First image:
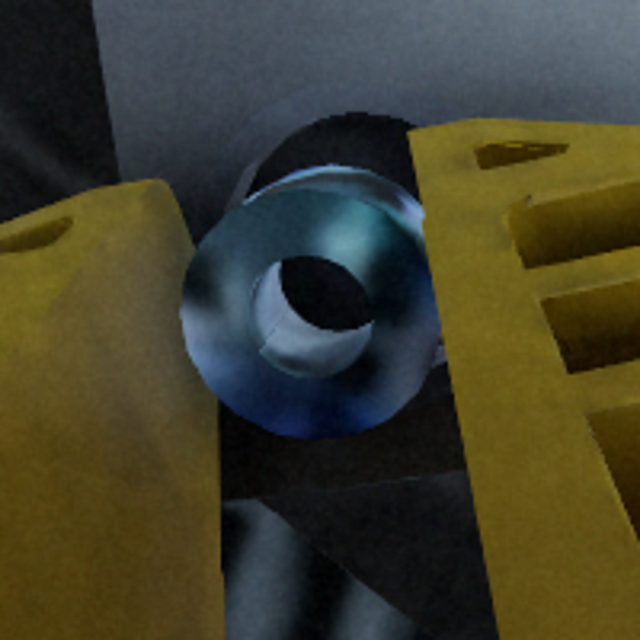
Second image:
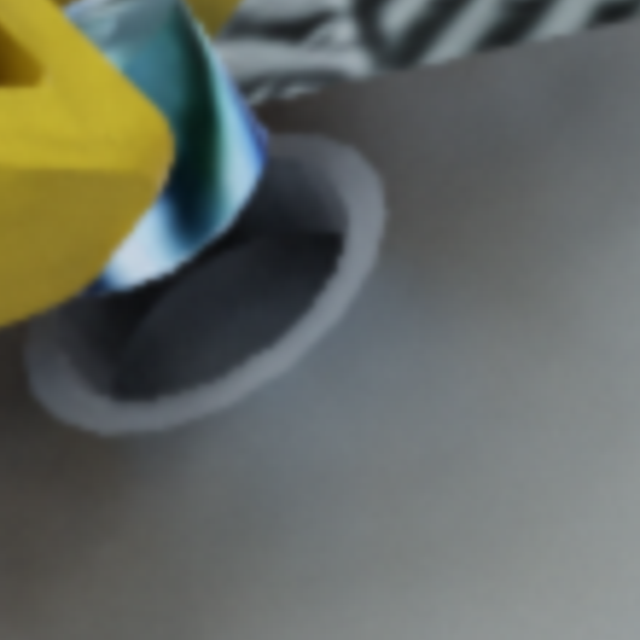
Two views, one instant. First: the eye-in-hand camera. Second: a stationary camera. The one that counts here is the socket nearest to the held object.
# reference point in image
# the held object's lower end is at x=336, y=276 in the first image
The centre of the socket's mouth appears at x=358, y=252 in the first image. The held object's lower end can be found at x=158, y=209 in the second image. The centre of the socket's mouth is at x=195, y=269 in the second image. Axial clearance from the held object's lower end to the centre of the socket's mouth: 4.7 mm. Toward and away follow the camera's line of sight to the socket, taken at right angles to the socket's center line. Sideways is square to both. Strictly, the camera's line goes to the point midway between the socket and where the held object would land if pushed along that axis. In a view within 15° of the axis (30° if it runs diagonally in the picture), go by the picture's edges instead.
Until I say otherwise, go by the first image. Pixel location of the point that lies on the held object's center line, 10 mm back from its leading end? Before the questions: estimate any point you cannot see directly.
x=315, y=307

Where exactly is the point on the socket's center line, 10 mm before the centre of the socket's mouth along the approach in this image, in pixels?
x=345, y=271

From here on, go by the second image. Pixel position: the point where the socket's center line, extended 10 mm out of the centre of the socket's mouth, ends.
x=124, y=163

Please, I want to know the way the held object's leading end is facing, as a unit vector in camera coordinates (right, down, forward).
[0.42, 0.74, 0.52]

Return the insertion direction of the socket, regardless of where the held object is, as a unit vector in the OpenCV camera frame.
[0.38, 0.72, 0.58]

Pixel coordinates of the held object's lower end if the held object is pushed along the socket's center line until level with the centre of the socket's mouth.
x=190, y=256

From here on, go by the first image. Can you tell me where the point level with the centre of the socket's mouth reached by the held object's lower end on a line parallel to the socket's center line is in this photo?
x=343, y=267

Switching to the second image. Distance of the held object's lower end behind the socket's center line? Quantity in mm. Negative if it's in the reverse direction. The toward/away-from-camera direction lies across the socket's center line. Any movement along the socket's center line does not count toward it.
+2

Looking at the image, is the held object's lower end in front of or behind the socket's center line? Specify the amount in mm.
Behind, 2 mm

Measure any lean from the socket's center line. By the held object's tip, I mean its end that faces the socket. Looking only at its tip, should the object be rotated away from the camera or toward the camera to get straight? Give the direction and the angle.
Away from the camera, 4°

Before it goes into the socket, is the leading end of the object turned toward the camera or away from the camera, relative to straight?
toward

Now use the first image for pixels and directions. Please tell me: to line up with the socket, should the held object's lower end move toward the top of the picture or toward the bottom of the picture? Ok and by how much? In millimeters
Up, 1 mm

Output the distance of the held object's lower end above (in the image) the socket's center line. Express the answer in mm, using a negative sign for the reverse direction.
-1
